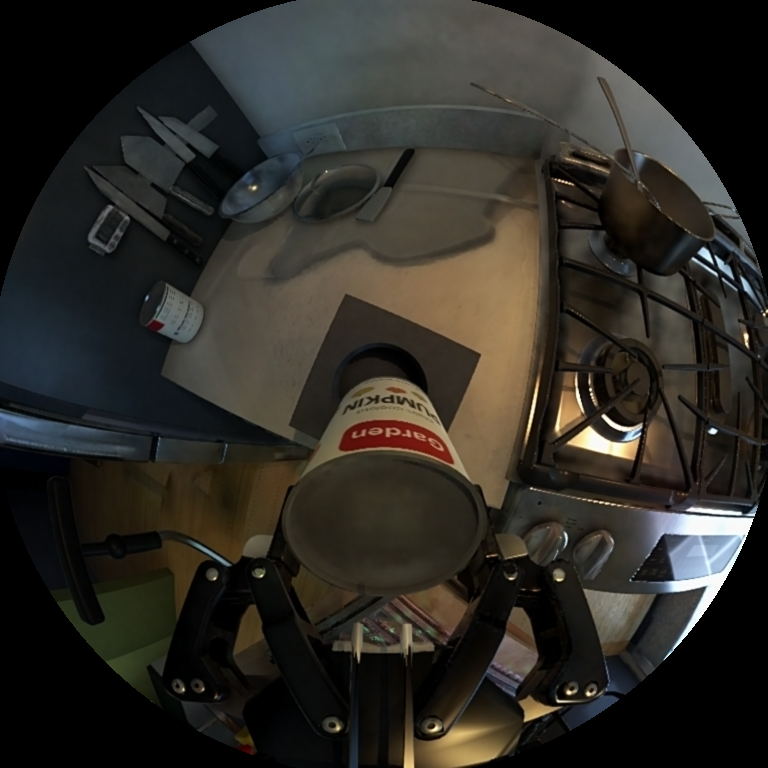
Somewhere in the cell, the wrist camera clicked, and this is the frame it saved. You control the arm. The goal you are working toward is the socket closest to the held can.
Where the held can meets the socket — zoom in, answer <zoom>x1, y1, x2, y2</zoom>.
<zoom>250, 290, 600, 640</zoom>
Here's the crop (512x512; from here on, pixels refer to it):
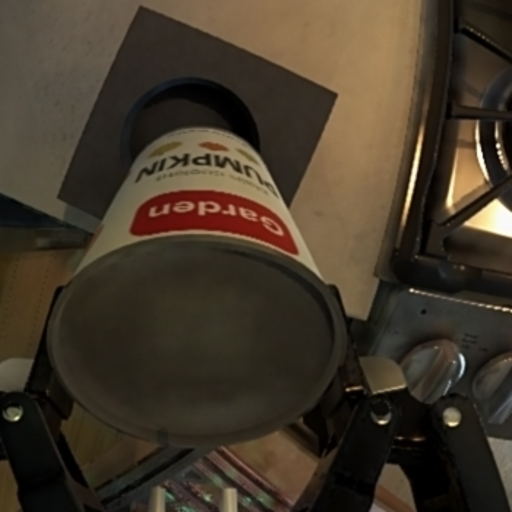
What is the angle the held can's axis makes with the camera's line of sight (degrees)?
22°
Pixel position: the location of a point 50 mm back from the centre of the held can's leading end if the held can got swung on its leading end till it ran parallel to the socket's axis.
(198, 223)
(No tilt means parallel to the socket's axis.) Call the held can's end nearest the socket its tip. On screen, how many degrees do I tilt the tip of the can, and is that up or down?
12°, down
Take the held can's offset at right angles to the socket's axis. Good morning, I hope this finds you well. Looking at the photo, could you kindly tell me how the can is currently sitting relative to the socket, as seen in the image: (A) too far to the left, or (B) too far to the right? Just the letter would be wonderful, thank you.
B
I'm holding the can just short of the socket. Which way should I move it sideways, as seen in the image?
Left.
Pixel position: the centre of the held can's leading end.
(198, 199)
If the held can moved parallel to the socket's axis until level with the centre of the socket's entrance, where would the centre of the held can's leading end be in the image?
(198, 193)
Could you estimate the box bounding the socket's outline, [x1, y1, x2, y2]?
[120, 77, 259, 217]
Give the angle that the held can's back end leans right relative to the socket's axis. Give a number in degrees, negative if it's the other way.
0
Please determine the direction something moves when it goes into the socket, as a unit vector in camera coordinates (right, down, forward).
[0.00, -0.03, 1.00]
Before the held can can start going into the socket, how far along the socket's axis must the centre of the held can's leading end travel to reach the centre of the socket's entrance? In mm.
Can't tell exactly from nearly end-on: roughly 6 to 28 mm. A look from the side would settle it.
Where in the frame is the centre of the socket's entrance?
(189, 148)
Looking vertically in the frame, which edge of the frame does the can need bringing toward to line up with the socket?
The top edge
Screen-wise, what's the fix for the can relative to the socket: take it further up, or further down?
Take it further up on the screen.
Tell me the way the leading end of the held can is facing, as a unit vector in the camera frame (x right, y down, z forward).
[0.01, -0.23, 0.97]
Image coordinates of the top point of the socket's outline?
(189, 77)
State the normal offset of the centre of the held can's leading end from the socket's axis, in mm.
24.7 mm
